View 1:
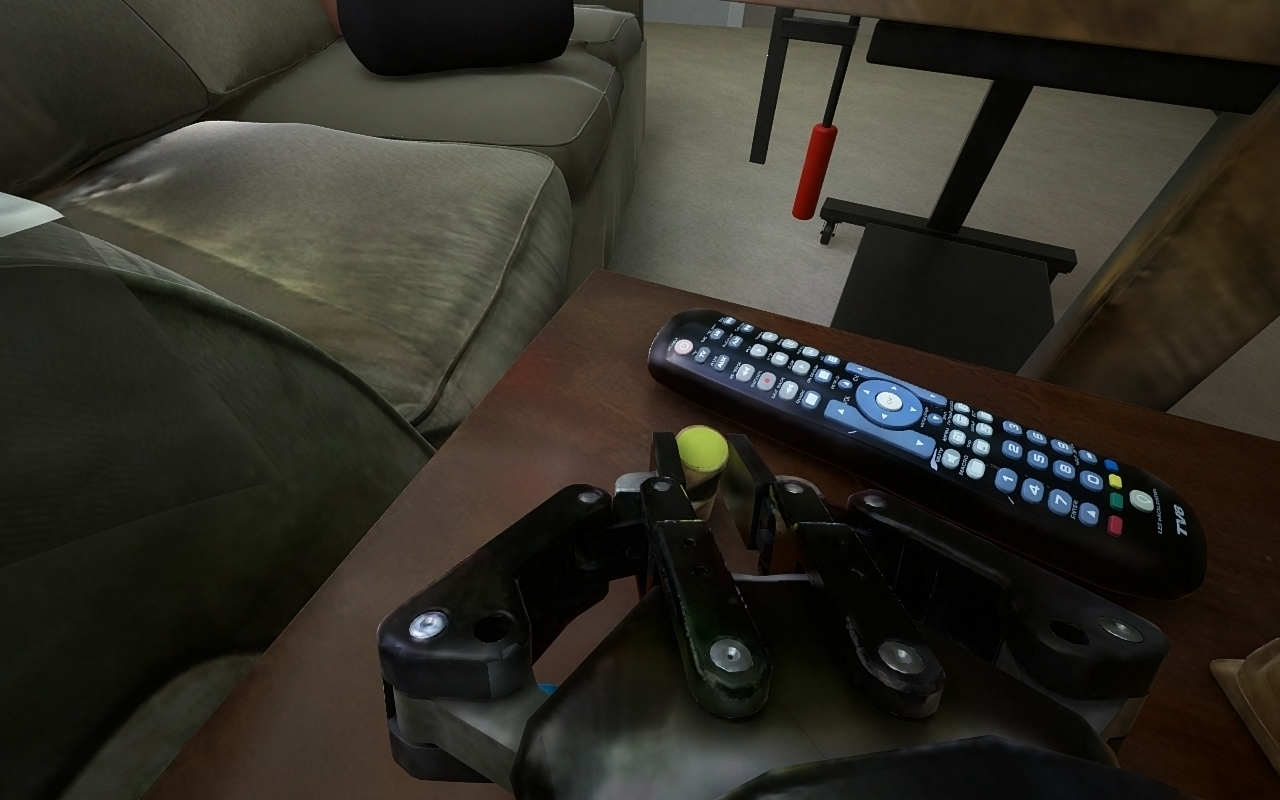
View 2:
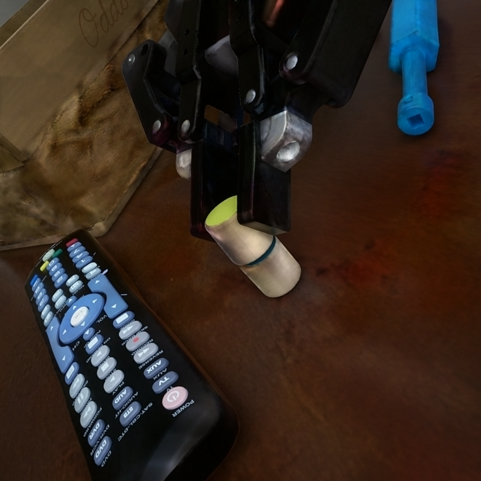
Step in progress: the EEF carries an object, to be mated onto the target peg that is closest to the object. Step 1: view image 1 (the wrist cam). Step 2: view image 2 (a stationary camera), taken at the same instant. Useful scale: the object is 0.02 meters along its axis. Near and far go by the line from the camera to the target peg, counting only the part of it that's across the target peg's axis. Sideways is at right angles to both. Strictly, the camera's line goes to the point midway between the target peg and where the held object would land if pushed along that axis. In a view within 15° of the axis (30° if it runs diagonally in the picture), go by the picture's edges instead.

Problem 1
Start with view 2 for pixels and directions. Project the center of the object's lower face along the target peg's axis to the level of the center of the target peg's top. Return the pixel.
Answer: (255, 251)

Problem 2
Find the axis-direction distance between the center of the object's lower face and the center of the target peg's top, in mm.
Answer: 1.7

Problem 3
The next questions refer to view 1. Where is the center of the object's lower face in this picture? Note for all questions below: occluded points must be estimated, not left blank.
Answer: (692, 475)

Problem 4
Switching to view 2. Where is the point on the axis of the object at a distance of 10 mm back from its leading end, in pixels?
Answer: (238, 229)

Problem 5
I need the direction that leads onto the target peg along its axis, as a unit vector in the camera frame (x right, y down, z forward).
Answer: [0.57, 0.63, 0.53]

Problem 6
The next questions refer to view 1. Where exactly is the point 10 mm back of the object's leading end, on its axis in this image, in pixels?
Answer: (697, 461)

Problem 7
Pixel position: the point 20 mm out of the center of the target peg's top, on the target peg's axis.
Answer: (699, 444)

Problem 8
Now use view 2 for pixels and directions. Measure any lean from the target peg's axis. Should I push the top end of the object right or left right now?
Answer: Left

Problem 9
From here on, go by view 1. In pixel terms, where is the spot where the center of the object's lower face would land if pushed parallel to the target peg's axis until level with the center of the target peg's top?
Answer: (692, 478)

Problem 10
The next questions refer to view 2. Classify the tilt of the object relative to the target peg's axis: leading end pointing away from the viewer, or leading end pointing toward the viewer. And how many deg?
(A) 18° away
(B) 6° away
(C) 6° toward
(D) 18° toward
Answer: C

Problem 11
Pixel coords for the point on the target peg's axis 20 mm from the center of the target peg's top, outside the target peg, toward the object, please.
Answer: (225, 215)

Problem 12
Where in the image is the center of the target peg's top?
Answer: (255, 250)

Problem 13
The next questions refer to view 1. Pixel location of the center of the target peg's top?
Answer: (693, 479)

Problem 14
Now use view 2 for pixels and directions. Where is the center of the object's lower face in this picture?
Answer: (253, 248)

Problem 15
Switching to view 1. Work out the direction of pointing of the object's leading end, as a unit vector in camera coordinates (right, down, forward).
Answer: [-0.07, 0.61, 0.79]
